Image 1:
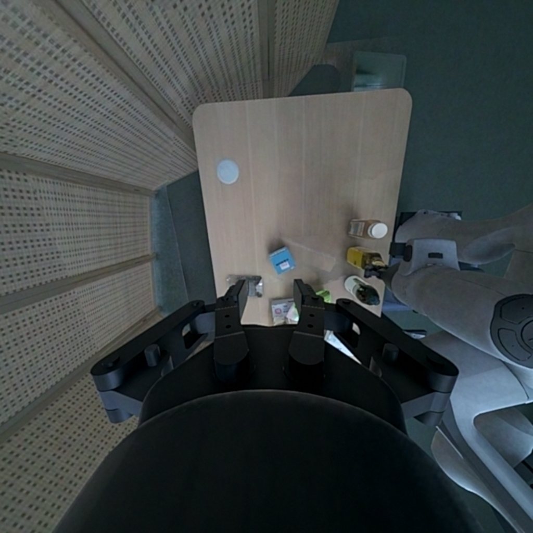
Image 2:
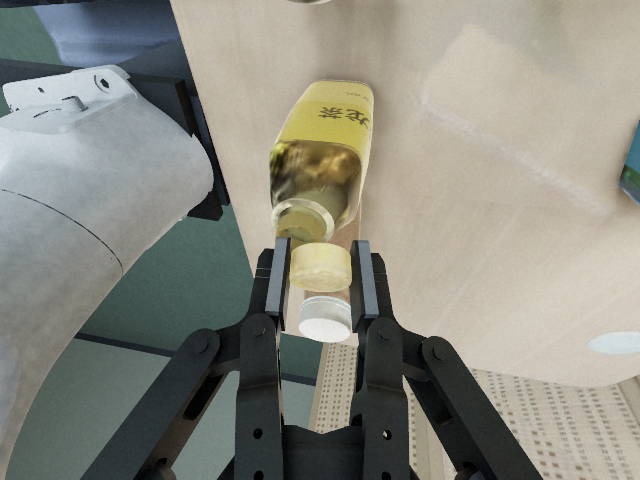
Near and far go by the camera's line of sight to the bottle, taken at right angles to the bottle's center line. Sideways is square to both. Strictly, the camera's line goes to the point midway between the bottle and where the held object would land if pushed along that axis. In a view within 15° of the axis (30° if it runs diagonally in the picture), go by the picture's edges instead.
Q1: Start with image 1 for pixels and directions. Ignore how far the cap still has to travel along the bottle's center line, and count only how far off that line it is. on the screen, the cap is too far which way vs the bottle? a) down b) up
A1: a

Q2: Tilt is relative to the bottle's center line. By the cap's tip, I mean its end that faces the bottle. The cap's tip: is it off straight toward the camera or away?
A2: Away, by 13°.

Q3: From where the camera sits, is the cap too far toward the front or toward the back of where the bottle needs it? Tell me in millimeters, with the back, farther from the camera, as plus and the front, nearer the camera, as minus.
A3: -12 mm

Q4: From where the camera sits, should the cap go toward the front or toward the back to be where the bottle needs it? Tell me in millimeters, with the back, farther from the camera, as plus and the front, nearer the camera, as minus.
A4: +12 mm

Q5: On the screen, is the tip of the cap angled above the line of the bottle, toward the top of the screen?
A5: No

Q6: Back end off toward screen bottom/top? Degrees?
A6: Toward screen top, 9°

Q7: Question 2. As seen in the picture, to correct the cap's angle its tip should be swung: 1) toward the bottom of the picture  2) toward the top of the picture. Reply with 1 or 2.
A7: 2
